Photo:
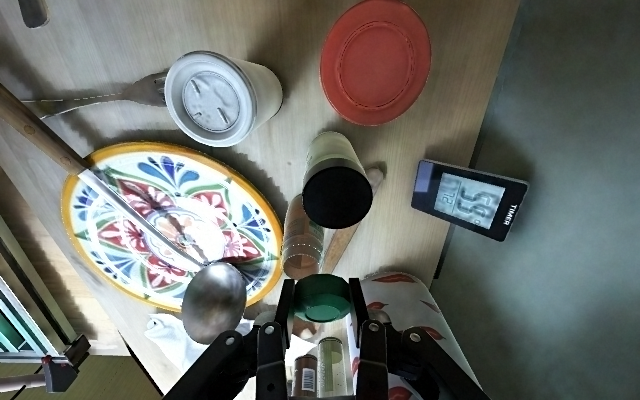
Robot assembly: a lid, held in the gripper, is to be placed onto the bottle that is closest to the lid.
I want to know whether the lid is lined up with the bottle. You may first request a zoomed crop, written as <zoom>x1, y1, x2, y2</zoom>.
<zoom>260, 220, 390, 350</zoom>
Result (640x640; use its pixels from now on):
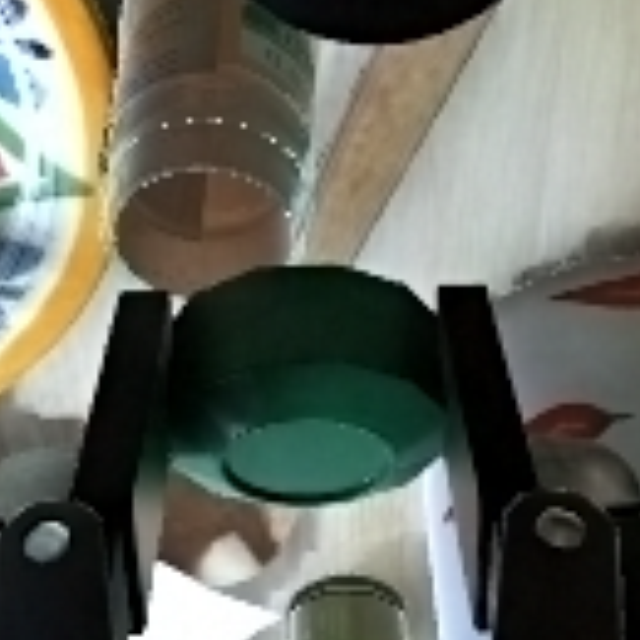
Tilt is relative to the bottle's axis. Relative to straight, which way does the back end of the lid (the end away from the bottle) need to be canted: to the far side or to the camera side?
Camera side
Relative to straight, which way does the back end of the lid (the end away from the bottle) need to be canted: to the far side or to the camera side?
Camera side
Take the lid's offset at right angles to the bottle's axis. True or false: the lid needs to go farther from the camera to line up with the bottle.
True
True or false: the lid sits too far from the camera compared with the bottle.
False
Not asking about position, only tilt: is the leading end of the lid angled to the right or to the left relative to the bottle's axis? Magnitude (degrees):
Left, 1 degree
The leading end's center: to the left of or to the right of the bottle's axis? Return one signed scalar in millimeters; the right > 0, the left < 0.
16
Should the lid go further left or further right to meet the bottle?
left
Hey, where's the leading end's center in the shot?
(303, 344)
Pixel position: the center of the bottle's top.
(203, 241)
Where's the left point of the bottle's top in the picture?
(99, 238)
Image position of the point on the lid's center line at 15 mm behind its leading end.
(305, 446)
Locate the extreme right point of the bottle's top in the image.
(307, 244)
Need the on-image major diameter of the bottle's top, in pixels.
204 px
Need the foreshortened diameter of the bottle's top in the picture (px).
149 px
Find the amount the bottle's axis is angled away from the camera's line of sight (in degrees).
45 degrees
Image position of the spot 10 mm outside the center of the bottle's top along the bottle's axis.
(199, 287)
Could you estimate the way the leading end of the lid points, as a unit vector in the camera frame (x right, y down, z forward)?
[-0.02, -0.61, 0.79]
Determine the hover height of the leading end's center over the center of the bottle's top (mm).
26 mm
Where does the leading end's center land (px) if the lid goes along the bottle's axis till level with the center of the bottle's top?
(301, 215)
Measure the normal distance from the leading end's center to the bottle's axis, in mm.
18 mm
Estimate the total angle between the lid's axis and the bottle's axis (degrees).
10 degrees
